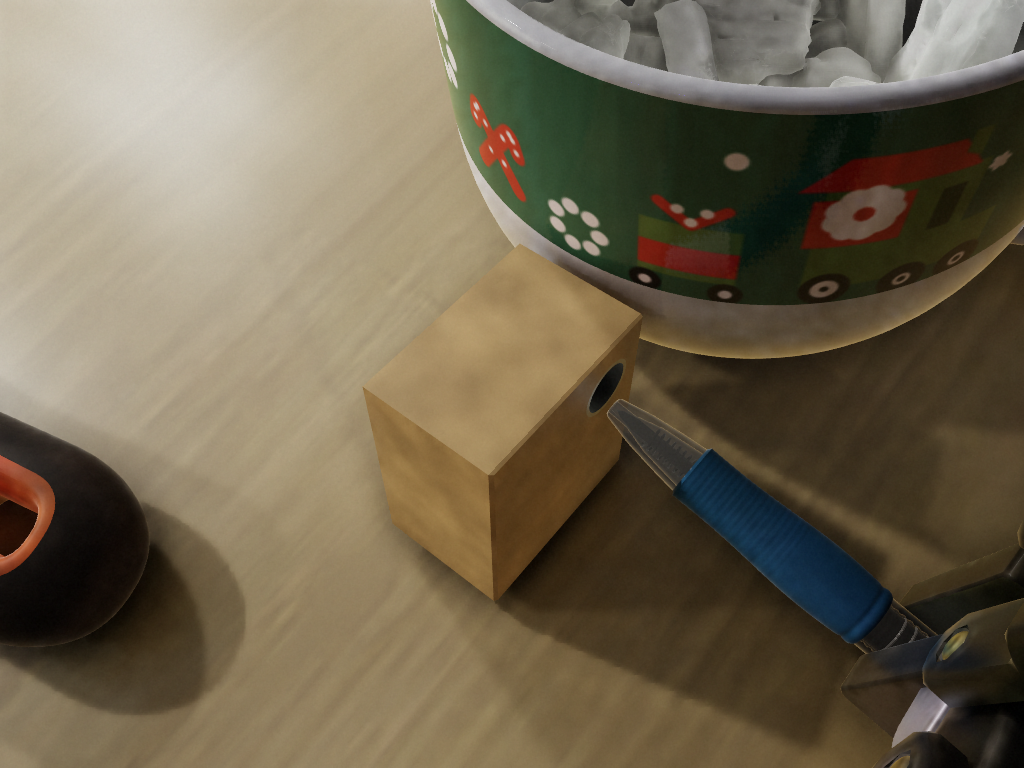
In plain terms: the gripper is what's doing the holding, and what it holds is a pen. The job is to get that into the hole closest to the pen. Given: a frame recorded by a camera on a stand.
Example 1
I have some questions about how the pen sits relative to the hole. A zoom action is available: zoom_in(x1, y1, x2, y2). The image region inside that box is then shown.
zoom_in(540, 300, 780, 540)
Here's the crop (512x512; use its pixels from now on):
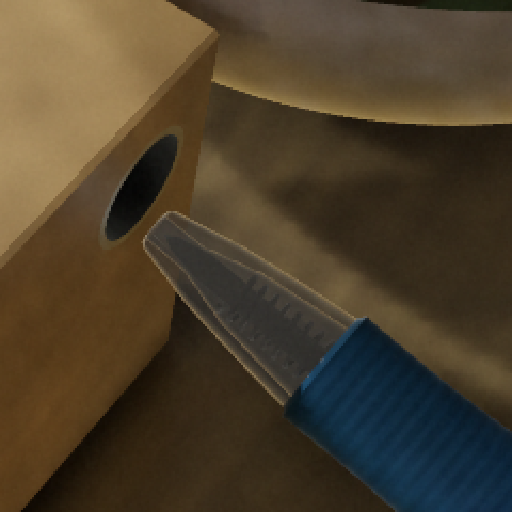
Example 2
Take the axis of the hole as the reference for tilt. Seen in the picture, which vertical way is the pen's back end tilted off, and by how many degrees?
Down, 8°
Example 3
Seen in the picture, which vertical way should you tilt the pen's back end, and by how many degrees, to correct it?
Up, 8°
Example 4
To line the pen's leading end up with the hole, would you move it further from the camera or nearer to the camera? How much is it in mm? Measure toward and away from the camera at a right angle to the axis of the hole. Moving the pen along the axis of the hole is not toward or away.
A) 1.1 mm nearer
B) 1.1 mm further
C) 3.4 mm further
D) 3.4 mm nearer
D
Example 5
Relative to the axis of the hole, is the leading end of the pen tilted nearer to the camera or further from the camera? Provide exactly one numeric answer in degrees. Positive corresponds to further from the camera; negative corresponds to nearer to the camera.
-9
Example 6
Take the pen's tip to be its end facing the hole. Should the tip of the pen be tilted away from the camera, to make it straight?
Yes
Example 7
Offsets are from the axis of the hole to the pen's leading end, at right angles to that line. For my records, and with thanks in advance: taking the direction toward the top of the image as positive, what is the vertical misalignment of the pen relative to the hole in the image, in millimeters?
-2.1 mm
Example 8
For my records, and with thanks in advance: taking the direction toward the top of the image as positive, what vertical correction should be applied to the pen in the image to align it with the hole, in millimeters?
+2.1 mm
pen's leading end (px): [155, 226]
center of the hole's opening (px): [141, 187]
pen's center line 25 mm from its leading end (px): [401, 432]
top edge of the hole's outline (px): [175, 135]
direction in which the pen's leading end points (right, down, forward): [-0.74, -0.64, 0.21]
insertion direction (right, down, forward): [-0.78, -0.51, 0.37]
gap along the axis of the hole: 1.7 mm
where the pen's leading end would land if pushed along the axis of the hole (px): [138, 216]
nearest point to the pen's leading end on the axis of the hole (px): [159, 198]
